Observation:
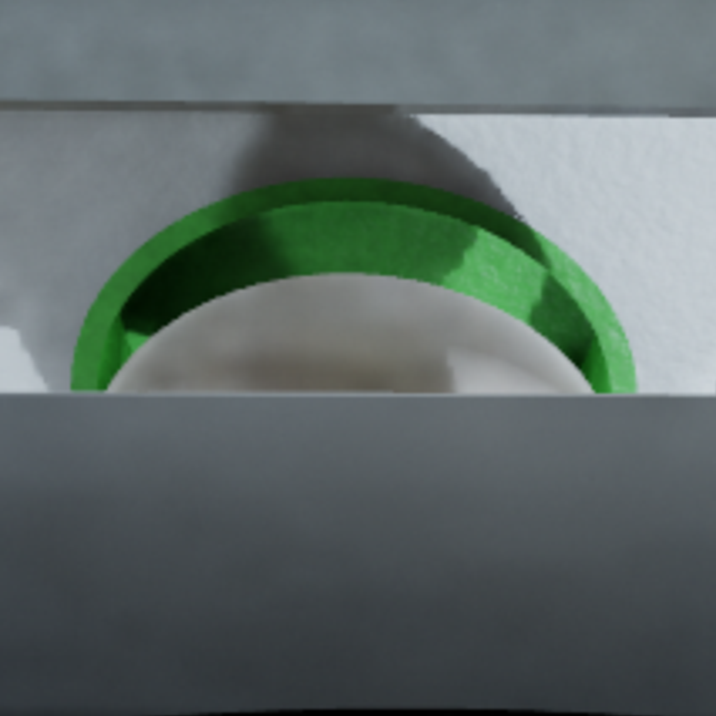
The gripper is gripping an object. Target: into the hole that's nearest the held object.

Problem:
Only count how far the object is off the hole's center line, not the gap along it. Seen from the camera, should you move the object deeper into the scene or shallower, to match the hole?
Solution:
Deeper

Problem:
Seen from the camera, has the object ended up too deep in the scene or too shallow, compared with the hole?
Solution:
Too shallow
